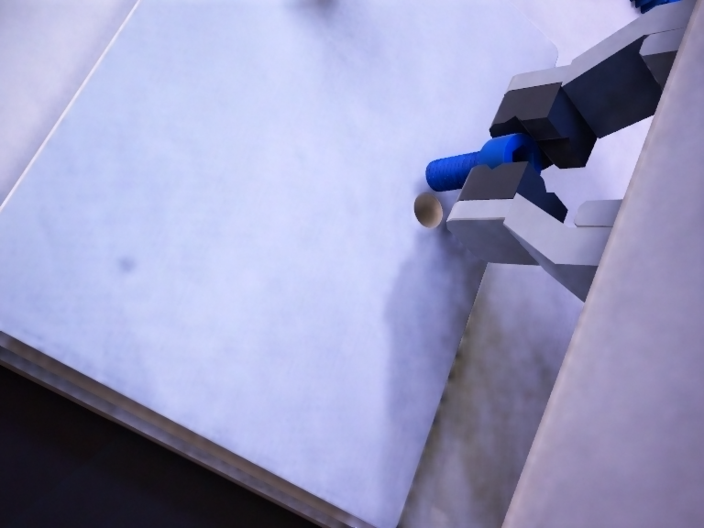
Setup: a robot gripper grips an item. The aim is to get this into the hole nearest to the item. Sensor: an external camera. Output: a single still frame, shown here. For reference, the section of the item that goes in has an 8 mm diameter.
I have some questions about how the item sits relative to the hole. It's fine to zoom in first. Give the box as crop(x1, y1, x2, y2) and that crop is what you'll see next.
crop(370, 100, 540, 270)
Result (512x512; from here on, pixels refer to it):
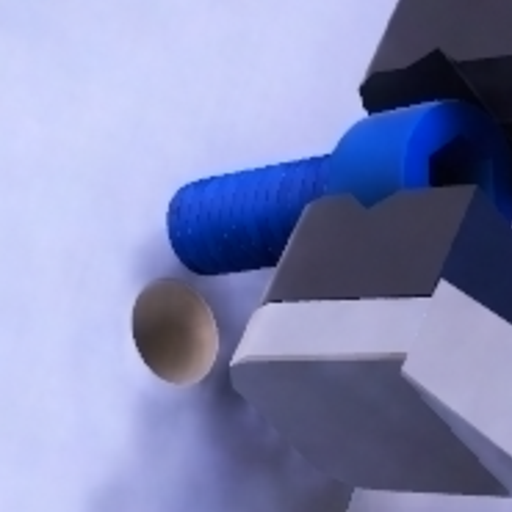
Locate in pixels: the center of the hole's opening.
(176, 331)
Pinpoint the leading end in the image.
(203, 228)
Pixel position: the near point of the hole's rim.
(137, 347)
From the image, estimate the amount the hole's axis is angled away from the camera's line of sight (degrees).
41°
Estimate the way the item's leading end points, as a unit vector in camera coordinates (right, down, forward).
[-0.59, 0.03, 0.81]
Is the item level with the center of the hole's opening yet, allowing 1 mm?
No
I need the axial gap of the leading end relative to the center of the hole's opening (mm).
4.9 mm
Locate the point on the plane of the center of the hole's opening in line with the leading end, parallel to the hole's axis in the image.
(166, 243)
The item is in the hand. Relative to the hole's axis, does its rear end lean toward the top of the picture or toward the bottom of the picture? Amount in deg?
Down, 9°
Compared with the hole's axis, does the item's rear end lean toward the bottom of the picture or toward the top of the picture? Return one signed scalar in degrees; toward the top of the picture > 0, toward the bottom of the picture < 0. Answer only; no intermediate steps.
-9
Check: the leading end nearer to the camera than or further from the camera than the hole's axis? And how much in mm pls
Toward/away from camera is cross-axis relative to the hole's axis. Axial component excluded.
Further, 2.5 mm
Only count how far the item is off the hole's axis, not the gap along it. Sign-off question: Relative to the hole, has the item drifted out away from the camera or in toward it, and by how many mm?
Out away from the camera, 2.5 mm
